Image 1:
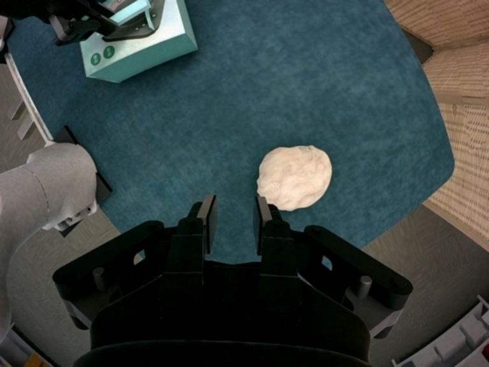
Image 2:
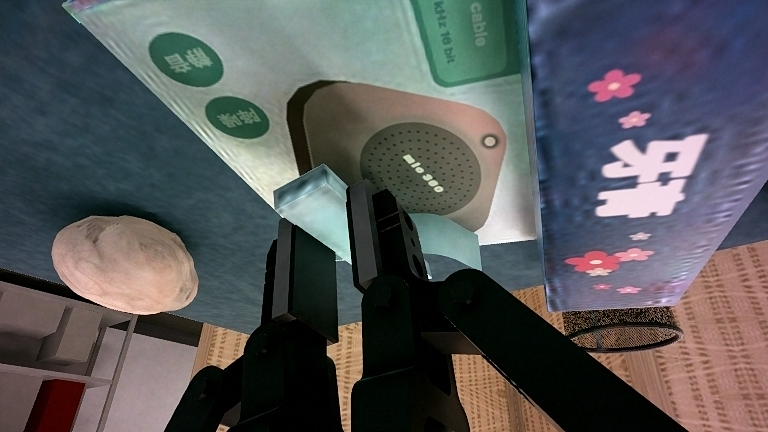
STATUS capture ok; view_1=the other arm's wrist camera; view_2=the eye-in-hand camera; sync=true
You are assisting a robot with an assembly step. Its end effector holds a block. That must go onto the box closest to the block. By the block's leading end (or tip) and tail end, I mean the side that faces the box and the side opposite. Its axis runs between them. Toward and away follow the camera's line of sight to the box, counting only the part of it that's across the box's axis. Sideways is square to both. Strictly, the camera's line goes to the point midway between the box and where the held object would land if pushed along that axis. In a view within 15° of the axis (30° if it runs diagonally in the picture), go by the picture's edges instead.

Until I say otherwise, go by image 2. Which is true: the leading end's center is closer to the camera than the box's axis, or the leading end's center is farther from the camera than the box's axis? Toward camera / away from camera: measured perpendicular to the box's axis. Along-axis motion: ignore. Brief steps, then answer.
Image 2: leading end at [363, 233], box at [377, 160]
Image 1: leading end at [123, 18], box at [123, 21]
Let g be the gap along the axis, d the offset away from image 2's camera, and s the offset to the right in image 2
s ≈ -3.6 mm
In image 2 it looks 25.5 mm out along the axis: 0.81 g + 0.59 d + 0.01 s = 25.5
In image 1 it looks 3.9 mm out along the axis: 0.56 g - 0.69 d + 0.47 s = 3.9
Solving: g = 23.5 mm, d = 11.0 mm
Final answer: farther
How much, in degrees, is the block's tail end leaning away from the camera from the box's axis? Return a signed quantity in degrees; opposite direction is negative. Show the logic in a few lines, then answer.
If it were straight, the block would be seen about 63° from end-on
It's seen about 58° from end-on
Its tail end leans 63 - 58 = 5° closer to the camera, so its leading end points farther from the camera
Final answer: -5
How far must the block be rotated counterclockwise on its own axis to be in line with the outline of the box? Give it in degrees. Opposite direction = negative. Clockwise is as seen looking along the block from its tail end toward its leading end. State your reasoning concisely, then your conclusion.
Across its leading end, its midline runs from [341, 242] to [386, 223]
Matched to the box, that would run from [339, 241] to [388, 224]
So it's rolled about 9° counterclockwise
Final answer: -9
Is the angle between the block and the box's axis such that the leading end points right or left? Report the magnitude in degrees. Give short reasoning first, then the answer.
Leading end at [363, 233]
10 mm back along its center line: [368, 257]
If it were straight, that would be at [362, 259]
The difference has a component of 6.0 px right
At about 2.94 px/mm, that's 6.0 / 2.94 = 2.0 mm
Its tail end leans asin(2.0 / 10) = 12° that way, so its leading end points left
Final answer: left, 12°
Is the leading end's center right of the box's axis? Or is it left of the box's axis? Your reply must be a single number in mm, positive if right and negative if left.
-3.6
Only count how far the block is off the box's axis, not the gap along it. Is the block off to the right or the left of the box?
It's off to the left.
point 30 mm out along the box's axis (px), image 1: [114, 15]
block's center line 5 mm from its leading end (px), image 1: [121, 16]
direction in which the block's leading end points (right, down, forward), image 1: [0.06, -0.09, 0.99]
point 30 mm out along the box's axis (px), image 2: [374, 236]
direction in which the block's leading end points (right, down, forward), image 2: [-0.18, -0.82, 0.55]
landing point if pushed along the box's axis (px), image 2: [366, 177]
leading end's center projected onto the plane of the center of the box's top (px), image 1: [130, 23]
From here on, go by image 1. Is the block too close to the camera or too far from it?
Too close
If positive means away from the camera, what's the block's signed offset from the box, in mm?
-11.1 mm
